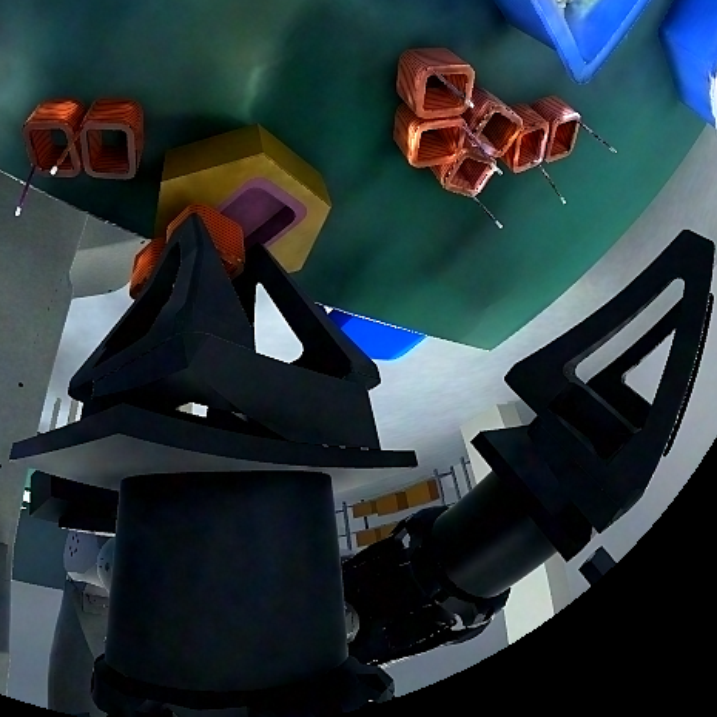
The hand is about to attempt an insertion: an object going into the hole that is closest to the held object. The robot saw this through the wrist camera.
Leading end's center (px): [186, 246]
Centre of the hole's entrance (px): [238, 232]
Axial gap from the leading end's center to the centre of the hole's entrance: 7.7 mm
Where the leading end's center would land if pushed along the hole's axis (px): [187, 234]

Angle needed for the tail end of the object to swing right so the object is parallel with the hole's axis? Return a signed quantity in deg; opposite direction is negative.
-1

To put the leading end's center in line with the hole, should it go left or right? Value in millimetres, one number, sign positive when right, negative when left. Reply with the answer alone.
25.0

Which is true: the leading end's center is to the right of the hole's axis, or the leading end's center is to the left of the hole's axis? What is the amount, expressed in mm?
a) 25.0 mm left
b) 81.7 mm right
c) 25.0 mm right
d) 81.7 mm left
a

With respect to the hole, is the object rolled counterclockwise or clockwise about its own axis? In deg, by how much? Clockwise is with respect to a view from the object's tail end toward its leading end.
1° counterclockwise

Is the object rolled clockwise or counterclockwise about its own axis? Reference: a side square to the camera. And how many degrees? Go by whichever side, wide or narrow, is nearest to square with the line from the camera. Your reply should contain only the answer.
36° clockwise
